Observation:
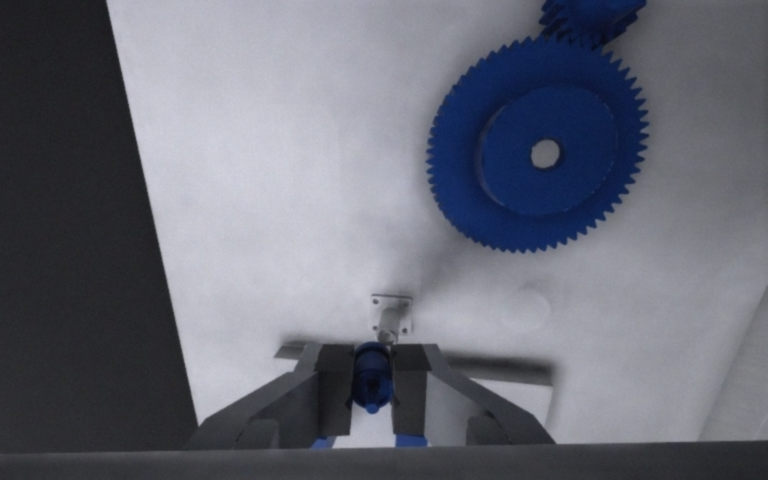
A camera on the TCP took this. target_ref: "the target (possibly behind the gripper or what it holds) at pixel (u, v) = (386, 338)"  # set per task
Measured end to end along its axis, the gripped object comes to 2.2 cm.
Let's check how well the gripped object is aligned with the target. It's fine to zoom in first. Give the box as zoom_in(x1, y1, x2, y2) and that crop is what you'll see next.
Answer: zoom_in(300, 280, 460, 440)
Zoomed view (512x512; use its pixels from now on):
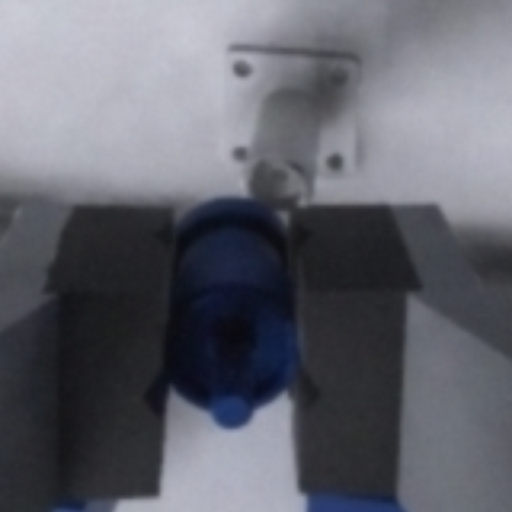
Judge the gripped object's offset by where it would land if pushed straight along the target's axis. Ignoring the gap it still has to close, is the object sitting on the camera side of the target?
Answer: No
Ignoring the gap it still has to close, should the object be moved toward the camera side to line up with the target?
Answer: Yes
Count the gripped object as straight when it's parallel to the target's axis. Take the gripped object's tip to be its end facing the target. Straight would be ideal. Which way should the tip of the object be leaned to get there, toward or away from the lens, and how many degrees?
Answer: Toward the lens, 10.0°
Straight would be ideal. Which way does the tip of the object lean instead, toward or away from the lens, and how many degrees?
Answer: Away from the lens, 10.0°
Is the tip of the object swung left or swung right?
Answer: It's swung left.
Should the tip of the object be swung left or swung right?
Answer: It should be swung right.
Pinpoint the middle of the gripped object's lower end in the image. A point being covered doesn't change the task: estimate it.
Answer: (230, 256)
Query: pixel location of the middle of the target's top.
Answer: (277, 187)
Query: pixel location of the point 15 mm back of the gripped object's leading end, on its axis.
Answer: (231, 355)
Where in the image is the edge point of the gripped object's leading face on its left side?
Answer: (165, 246)
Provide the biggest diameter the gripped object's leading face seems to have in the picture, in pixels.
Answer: 132
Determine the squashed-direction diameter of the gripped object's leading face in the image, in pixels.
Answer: 122
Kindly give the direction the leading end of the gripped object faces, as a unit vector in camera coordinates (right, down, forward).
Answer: [-0.05, -0.13, 0.99]
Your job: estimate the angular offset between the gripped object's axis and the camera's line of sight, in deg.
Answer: 31.5
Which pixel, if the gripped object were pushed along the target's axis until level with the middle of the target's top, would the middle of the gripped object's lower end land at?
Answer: (242, 203)
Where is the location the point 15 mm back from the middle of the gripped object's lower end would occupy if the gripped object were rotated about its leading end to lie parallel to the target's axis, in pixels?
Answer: (203, 376)
